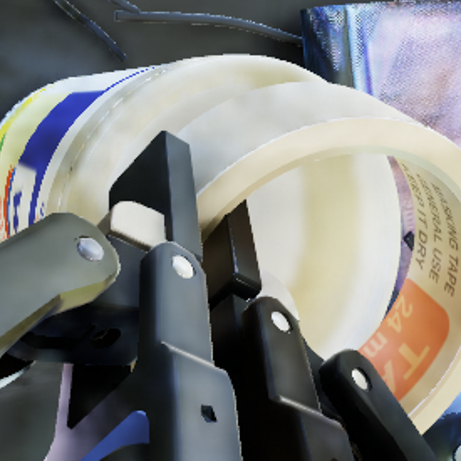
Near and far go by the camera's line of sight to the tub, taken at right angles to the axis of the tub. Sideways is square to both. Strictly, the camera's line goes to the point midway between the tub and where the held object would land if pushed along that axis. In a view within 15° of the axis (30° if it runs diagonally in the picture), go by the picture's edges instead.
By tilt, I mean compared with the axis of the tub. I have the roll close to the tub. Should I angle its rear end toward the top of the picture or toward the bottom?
Top
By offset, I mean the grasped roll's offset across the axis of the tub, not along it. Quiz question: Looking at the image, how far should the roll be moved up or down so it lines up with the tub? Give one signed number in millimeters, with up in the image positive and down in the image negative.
+1.1 mm
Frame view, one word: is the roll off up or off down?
down
